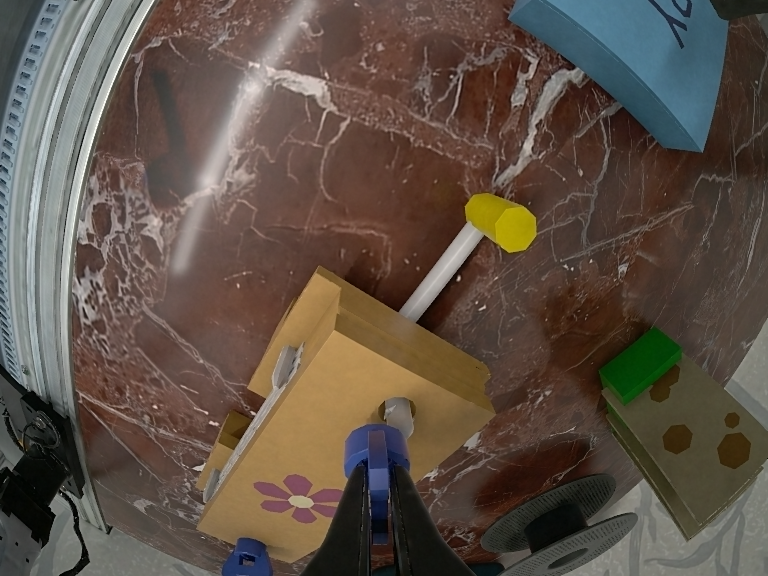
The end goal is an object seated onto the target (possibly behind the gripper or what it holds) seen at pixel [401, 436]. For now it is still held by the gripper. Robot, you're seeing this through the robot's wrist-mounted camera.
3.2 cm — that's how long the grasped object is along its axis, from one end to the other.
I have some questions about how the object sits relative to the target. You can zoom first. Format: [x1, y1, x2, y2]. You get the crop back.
[320, 400, 450, 530]
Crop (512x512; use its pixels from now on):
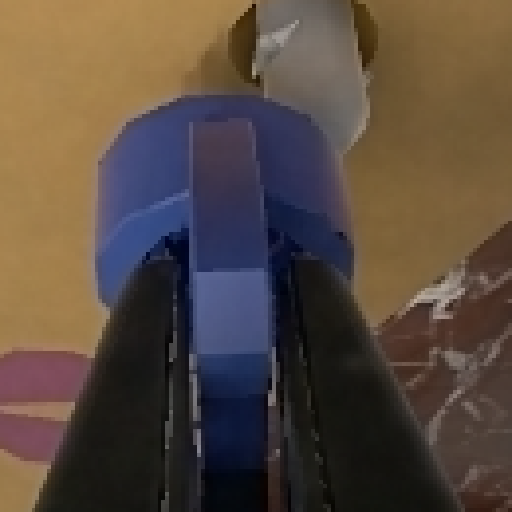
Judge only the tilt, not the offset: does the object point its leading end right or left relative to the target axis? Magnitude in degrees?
Left, 0.2 degrees
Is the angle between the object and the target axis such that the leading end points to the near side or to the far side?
Far side
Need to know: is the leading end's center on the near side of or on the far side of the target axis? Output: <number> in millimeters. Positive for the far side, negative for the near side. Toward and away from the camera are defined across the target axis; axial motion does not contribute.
2.3
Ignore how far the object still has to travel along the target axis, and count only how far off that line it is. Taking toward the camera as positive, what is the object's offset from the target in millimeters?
-2.3 mm
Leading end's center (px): x=220, y=177
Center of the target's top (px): x=321, y=144
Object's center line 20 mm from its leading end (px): x=229, y=351
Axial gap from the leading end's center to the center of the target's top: 1.1 mm
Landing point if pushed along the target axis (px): x=220, y=169
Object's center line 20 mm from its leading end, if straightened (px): x=230, y=364
